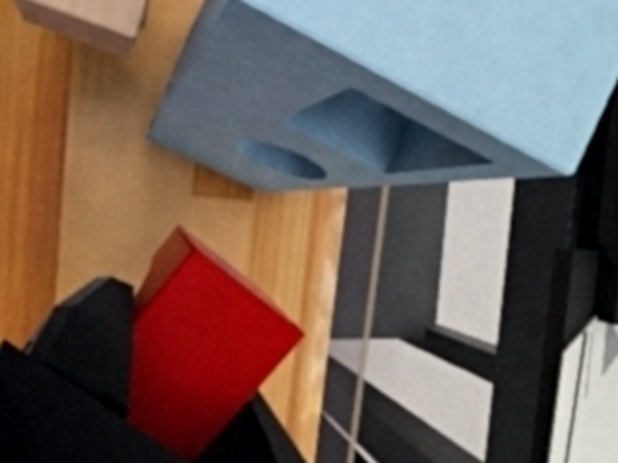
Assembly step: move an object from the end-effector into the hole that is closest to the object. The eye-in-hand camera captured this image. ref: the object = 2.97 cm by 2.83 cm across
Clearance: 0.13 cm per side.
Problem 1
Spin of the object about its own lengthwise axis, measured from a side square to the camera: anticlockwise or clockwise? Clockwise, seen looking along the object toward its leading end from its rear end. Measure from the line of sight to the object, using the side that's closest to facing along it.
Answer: clockwise

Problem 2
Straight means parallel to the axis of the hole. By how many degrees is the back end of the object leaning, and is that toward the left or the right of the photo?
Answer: 17°, toward the left.

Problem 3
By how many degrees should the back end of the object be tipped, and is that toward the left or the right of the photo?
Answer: 17°, toward the right.

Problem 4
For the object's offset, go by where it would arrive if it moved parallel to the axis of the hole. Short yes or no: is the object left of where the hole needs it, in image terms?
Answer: Yes

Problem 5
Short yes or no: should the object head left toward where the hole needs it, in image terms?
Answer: No

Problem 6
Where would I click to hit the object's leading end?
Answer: (235, 272)

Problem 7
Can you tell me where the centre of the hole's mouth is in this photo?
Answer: (371, 139)

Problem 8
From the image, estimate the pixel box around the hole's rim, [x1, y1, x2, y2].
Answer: [276, 86, 496, 174]

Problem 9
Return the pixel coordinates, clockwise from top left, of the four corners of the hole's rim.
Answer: (276, 121), (350, 86), (496, 163), (384, 174)

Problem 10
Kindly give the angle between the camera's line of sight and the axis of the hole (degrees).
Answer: 70

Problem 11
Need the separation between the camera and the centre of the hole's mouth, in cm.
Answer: 10.1 cm

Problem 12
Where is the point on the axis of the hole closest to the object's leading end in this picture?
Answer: (300, 300)

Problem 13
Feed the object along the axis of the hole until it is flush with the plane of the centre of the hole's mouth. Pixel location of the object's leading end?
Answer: (302, 117)
